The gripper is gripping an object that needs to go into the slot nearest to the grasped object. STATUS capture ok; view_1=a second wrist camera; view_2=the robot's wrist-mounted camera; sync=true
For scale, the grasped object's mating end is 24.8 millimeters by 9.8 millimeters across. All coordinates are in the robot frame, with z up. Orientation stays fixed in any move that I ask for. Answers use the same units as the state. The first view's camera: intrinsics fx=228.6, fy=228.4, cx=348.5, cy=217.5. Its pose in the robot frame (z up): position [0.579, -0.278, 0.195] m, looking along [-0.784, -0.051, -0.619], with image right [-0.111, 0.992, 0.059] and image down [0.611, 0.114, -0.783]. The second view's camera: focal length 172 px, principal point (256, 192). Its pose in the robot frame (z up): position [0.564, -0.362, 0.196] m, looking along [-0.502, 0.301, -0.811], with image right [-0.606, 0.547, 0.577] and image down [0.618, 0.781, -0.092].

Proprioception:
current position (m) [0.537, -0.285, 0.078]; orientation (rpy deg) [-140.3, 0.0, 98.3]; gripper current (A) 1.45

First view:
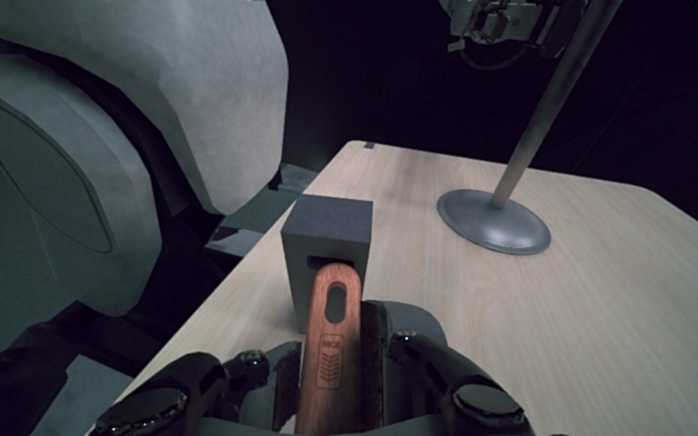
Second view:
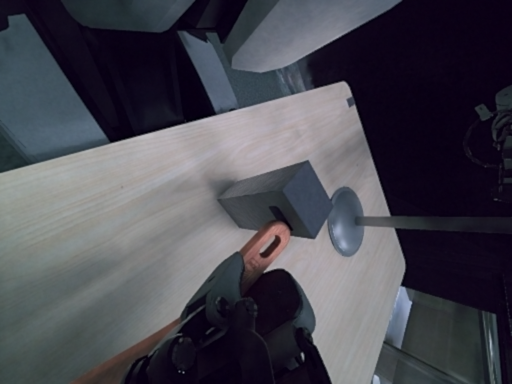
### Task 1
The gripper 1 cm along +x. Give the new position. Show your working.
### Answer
Now at [0.537, -0.285, 0.078]
Move by [0.010, 0.000, 0.000]
x: 0.537 + 0.010 = 0.547
y: -0.285 + 0.000 = -0.285
z: 0.078 + 0.000 = 0.078
Answer: [0.547, -0.285, 0.078]
